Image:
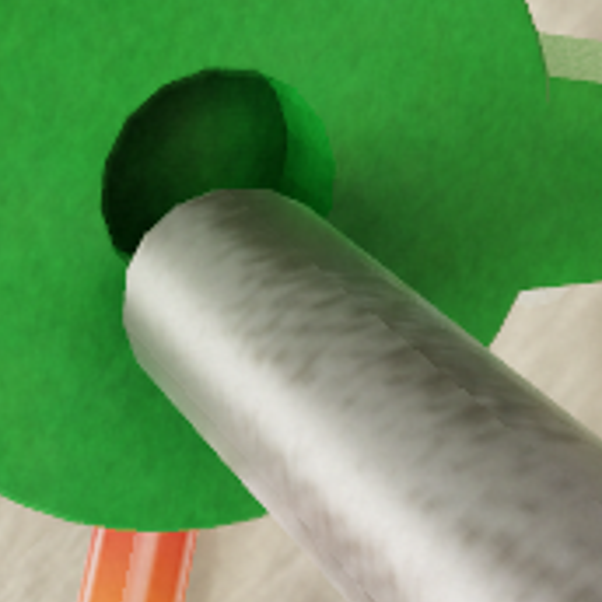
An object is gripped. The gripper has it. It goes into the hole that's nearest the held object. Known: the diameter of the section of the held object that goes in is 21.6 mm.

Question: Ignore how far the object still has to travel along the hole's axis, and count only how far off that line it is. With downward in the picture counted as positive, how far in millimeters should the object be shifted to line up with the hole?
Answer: -9.9 mm
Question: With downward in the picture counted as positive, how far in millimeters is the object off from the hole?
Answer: +9.9 mm
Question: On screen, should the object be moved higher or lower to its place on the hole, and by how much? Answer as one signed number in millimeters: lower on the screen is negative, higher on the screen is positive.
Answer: +9.9 mm
